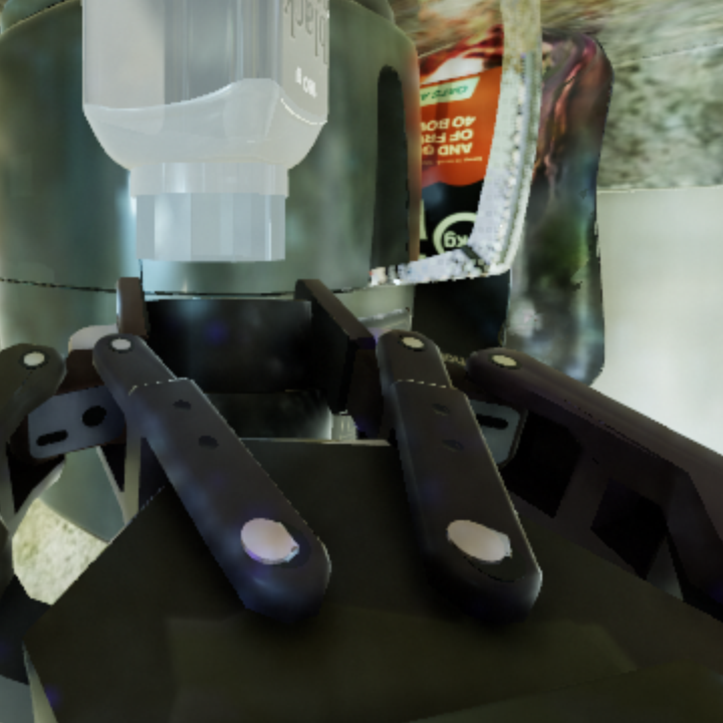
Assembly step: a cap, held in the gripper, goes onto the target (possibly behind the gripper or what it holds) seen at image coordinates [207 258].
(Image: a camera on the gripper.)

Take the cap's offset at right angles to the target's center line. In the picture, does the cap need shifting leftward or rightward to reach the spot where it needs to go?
It needs shifting leftward.

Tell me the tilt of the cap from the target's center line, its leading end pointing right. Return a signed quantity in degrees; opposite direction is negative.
-2

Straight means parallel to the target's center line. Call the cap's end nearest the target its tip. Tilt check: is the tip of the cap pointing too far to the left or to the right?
left

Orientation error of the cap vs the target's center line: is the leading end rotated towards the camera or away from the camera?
Away

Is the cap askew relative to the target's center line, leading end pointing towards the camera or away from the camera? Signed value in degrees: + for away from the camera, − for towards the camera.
+10
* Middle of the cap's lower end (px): [222, 301]
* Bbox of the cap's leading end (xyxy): [139, 295, 309, 305]
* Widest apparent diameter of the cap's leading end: 171 px
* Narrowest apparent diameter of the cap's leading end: 9 px
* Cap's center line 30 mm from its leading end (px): [225, 411]
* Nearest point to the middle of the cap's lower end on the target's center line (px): [207, 301]
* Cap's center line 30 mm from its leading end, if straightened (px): [221, 407]
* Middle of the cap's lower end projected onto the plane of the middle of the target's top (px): [222, 258]
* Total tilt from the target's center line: 10 deg
